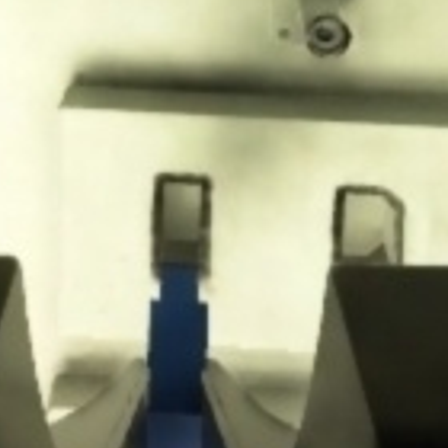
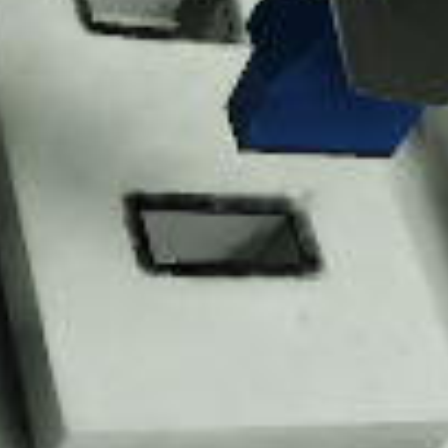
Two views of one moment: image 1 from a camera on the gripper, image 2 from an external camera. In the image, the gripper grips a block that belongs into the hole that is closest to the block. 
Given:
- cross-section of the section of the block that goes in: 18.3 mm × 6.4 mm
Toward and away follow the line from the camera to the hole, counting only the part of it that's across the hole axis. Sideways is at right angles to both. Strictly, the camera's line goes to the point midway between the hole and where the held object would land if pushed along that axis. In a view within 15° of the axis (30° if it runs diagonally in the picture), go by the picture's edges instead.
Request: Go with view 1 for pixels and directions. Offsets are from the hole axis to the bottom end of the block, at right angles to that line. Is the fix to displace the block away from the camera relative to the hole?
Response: No
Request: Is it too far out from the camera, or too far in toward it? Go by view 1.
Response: Too far out from the camera, 2.4 mm.
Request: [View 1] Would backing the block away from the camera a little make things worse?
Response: Yes
